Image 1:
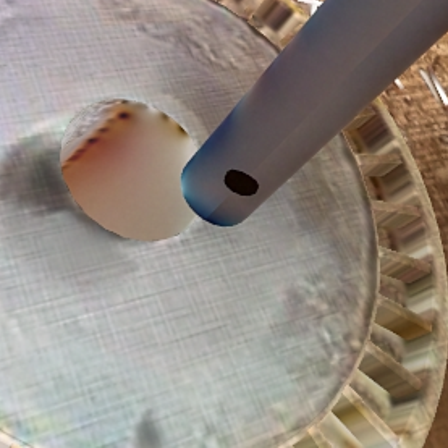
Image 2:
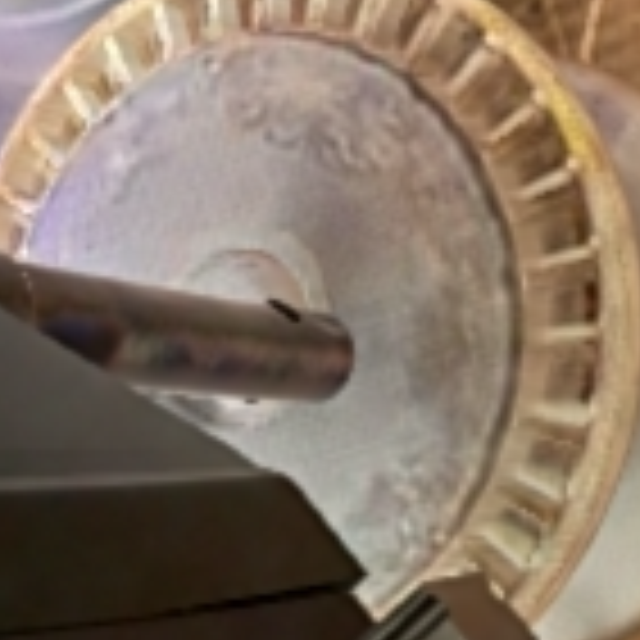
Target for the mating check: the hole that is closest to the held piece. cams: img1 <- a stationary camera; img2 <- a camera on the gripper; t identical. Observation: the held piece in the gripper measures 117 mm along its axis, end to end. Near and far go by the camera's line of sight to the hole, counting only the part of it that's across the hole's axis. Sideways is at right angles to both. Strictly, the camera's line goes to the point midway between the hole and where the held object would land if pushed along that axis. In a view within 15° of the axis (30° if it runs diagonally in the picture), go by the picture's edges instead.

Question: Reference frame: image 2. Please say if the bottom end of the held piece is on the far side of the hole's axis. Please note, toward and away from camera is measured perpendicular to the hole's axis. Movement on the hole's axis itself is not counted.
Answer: No
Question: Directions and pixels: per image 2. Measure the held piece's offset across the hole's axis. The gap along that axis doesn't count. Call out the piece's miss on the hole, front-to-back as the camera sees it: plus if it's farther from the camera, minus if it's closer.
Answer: -15 mm
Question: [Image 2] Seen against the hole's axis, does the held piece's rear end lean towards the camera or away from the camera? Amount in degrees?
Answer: Away, 1°
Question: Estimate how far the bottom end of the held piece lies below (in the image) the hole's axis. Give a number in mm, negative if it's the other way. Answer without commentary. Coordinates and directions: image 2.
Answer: +2
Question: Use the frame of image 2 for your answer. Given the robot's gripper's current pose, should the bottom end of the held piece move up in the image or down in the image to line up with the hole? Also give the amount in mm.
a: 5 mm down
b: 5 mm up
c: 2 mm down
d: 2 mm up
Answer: d
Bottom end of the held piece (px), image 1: (216, 190)
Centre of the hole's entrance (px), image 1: (135, 166)
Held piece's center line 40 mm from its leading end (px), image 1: (341, 59)
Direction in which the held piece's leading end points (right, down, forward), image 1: [-0.33, 0.58, 0.75]
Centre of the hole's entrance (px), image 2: (236, 335)
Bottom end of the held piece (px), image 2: (316, 357)
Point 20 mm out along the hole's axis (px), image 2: (155, 326)
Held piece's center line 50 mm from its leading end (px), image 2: (92, 330)
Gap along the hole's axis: 0 mm
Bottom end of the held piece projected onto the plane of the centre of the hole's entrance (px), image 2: (317, 357)
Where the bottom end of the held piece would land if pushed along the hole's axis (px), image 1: (215, 191)
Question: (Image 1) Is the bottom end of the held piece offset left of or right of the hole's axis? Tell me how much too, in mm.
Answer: Right, 13 mm
